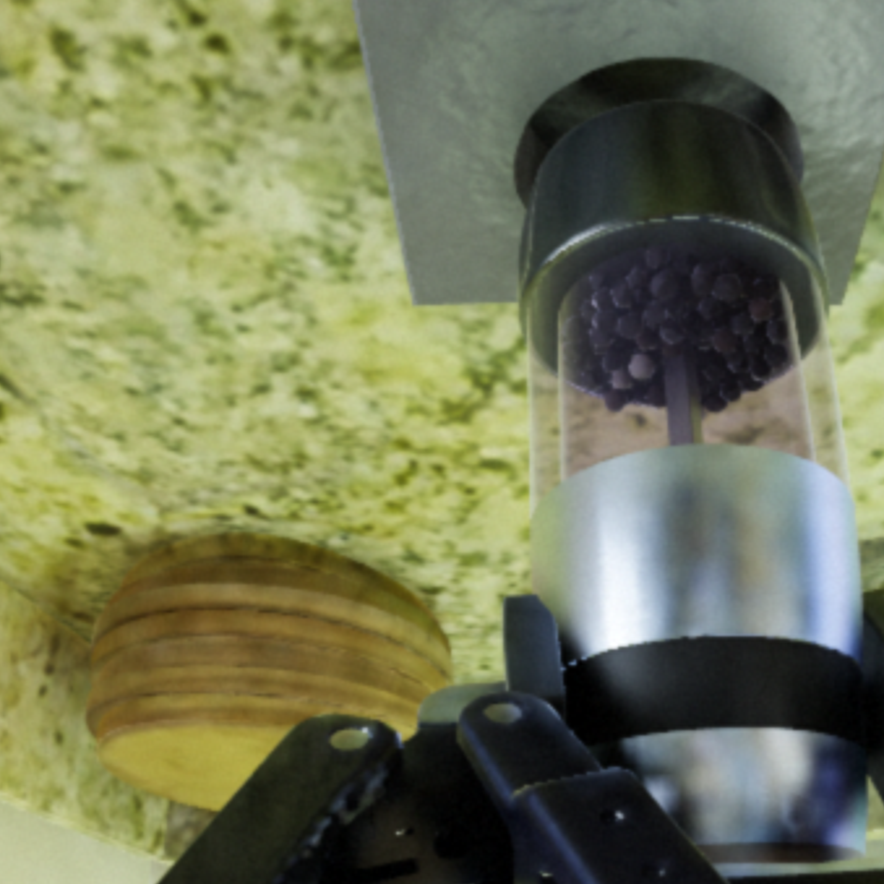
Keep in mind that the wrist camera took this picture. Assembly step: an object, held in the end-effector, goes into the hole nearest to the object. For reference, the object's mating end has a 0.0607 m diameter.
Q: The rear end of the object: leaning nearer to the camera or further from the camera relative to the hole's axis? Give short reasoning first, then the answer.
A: Leading end at [662, 191]
50 mm back along its center line: [681, 382]
If it were straight, that would be at [679, 376]
The difference has a component of 6.1 px further from the camera
At about 3.26 px/mm, that's 6.1 / 3.26 = 1.9 mm
Its rear end leans asin(1.9 / 50) = 2° that way, so its leading end points nearer to the camera
Answer: further
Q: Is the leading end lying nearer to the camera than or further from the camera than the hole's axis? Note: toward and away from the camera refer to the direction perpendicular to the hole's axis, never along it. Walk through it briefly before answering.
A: Leading end at [662, 191], hole at [659, 173]
Gap along the axis ≈ 3.1 mm
Pushed straight in, it lands at [661, 182]
Its miss has a component of 9.1 px further from the camera
Scale that way ≈ 3.42 px/mm
Offset = 9.1 / 3.42 = 2.7 mm
Answer: further
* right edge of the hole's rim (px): [804, 164]
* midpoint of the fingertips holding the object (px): [693, 642]
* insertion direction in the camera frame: [0.01, -0.91, 0.42]
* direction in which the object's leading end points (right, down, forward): [0.00, -0.92, 0.39]
